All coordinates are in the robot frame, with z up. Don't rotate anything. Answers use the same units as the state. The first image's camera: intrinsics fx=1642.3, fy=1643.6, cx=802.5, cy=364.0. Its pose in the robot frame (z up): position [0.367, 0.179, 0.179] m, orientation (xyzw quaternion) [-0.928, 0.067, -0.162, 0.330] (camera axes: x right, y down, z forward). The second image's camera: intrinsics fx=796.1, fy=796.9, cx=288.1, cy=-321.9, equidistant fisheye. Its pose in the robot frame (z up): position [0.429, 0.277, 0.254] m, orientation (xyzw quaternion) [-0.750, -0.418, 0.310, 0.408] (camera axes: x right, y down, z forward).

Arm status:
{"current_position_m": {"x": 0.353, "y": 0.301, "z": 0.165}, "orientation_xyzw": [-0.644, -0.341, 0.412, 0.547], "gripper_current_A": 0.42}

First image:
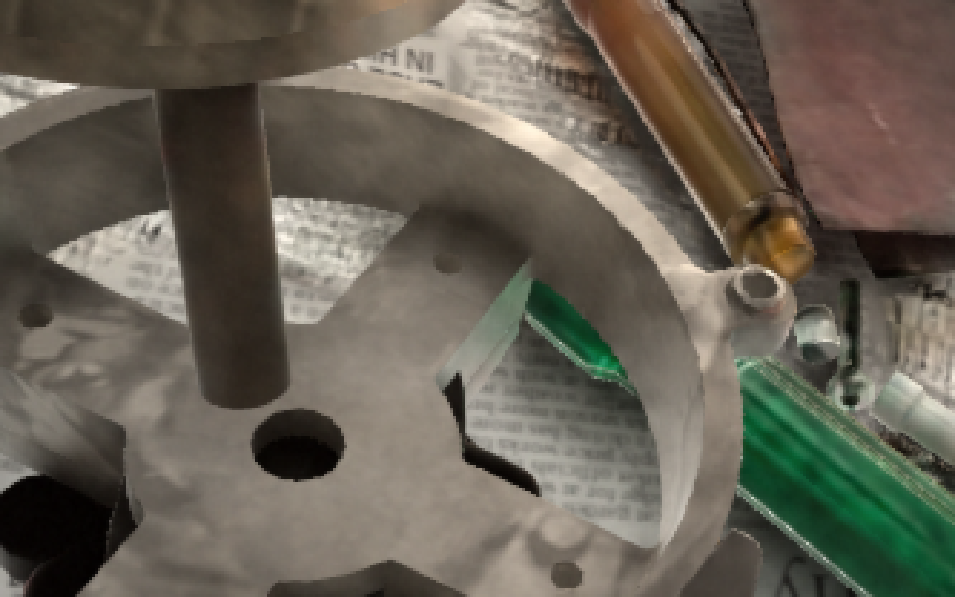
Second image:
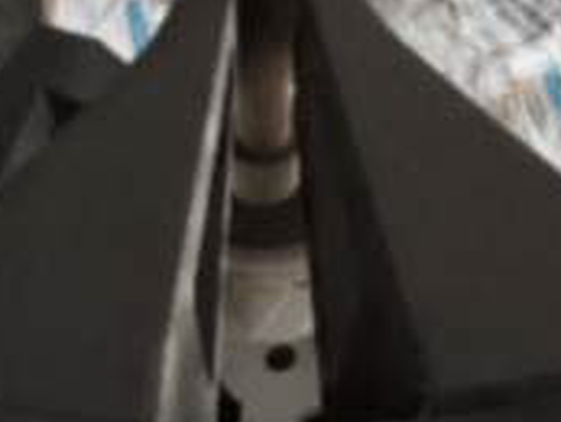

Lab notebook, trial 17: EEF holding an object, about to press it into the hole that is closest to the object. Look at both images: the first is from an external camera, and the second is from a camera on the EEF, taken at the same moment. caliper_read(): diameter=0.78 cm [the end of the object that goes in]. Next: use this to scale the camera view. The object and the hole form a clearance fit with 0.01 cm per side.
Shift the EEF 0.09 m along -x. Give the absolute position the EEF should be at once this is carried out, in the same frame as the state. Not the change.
{"x": 0.263, "y": 0.301, "z": 0.165}
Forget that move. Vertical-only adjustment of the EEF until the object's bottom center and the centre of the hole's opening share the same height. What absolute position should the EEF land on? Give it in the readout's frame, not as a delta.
{"x": 0.353, "y": 0.301, "z": 0.155}
